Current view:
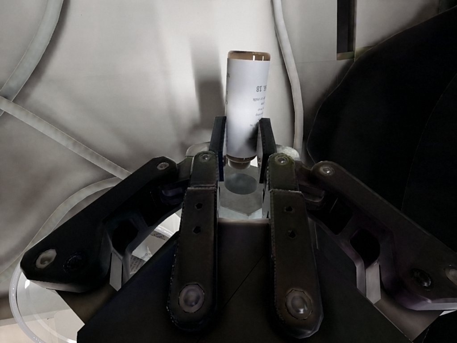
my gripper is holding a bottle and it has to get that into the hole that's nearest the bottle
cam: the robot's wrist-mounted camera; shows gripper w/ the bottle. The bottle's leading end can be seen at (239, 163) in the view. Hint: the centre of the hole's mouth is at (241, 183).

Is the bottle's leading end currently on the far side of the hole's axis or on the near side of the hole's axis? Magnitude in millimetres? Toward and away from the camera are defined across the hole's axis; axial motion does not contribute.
Far side, 7.1 mm

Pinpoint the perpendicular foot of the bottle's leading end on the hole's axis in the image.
(242, 169)

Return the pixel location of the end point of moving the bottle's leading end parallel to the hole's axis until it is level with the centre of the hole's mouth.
(237, 177)

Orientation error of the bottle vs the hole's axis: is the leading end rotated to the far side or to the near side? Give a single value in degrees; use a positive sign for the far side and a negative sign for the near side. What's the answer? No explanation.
-4

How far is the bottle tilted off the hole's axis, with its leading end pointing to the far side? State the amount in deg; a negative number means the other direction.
-4

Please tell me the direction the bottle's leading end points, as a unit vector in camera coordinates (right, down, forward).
[-0.05, 0.86, 0.51]

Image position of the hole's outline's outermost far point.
(241, 173)

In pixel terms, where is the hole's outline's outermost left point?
(224, 181)

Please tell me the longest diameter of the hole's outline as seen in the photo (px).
34 px

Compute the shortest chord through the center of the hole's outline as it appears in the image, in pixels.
21 px
